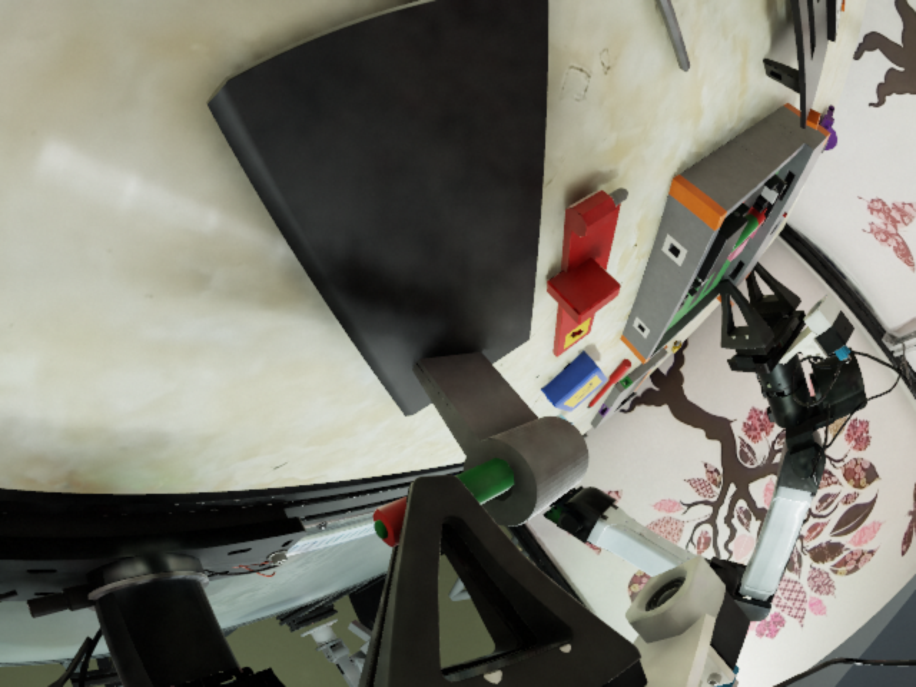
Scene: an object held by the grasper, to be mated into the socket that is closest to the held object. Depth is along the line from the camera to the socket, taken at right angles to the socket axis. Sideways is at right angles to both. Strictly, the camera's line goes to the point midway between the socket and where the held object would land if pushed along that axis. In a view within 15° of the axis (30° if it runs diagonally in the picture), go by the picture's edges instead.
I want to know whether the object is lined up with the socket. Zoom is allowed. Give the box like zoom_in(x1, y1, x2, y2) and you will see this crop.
zoom_in(450, 410, 600, 560)
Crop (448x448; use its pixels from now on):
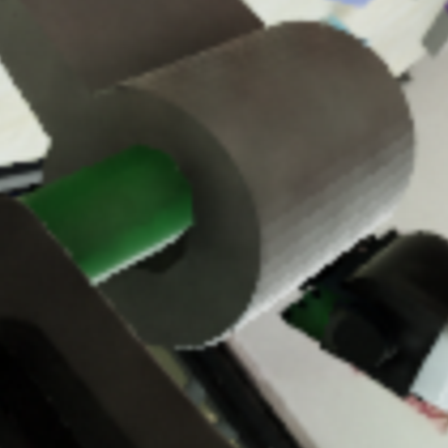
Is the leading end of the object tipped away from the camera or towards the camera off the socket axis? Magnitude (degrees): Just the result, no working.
towards, 9°
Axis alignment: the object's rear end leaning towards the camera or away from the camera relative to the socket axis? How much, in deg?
away, 9°
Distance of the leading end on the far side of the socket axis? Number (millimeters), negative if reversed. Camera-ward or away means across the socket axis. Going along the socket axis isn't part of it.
-5.6
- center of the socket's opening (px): x=143, y=223
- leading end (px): x=158, y=190
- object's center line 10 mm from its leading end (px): x=99, y=220
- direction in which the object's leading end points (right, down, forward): [0.76, -0.14, 0.63]
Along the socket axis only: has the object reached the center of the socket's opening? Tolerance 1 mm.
yes
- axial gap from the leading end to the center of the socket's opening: 0.9 mm
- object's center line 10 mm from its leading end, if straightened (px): x=106, y=216
